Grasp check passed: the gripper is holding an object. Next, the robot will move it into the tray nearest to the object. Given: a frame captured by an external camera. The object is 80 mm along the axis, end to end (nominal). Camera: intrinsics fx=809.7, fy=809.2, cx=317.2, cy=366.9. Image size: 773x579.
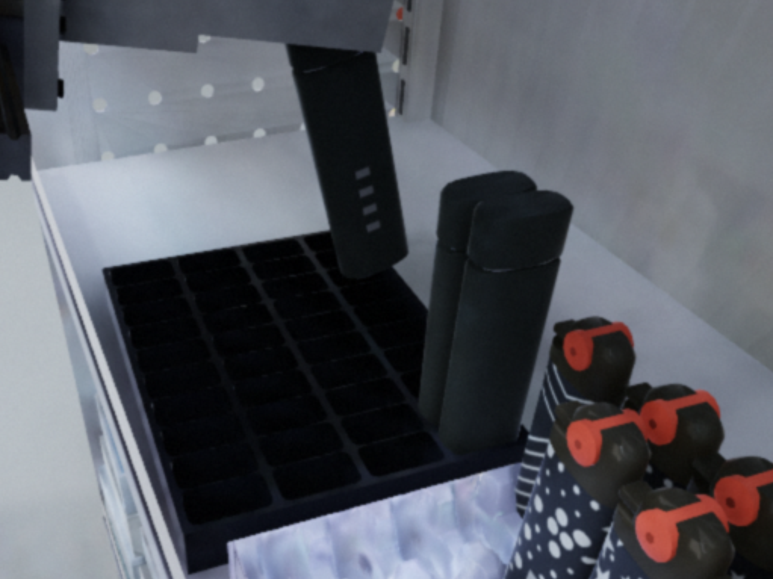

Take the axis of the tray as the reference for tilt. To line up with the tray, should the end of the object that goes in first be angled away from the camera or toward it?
toward
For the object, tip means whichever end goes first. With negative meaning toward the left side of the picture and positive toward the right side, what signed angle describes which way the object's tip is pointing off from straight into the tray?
+12°
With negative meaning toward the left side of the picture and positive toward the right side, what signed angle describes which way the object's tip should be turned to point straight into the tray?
-12°
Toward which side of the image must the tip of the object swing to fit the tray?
Left
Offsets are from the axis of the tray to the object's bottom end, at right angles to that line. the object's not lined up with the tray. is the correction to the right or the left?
to the right
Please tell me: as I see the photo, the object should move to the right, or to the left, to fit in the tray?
To the right
